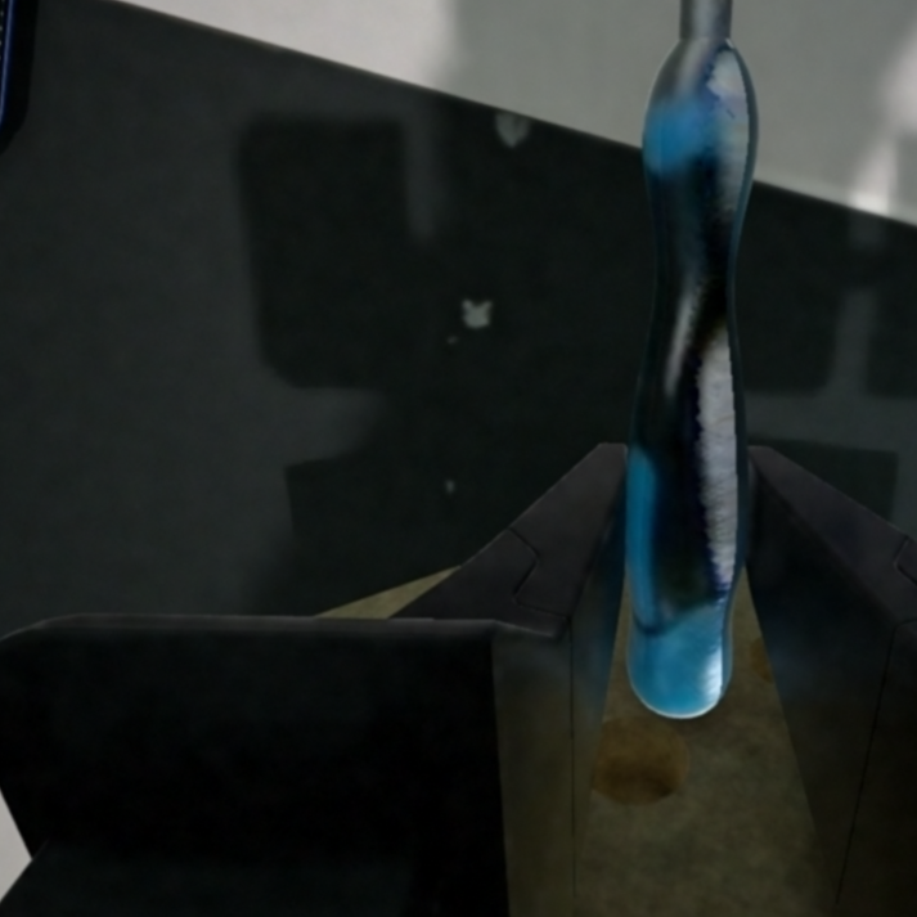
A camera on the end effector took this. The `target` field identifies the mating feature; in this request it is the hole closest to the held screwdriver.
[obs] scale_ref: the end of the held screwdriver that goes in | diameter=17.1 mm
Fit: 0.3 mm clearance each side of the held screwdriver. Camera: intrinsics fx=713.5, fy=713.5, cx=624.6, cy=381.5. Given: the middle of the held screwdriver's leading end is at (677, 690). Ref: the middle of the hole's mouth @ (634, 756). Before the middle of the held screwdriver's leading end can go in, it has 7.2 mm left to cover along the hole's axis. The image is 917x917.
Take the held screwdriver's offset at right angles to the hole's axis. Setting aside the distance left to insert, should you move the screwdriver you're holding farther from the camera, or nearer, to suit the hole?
Nearer
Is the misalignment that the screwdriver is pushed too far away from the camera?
Yes
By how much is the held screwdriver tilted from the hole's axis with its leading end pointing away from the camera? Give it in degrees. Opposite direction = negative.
+4
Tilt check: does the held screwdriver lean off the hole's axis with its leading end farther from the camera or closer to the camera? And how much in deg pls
farther, 4°
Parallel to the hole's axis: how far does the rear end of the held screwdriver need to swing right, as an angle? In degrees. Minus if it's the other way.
-1
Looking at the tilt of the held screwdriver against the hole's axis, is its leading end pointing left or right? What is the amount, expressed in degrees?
left, 1°
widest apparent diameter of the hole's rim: 111 px
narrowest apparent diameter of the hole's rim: 88 px
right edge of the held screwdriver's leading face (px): (720, 692)
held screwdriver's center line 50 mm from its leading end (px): (690, 413)
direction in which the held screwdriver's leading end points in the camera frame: [-0.01, 0.93, 0.36]
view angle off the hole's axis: 46°
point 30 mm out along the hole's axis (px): (635, 592)
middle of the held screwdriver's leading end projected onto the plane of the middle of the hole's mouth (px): (676, 725)
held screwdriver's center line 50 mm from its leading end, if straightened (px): (685, 404)
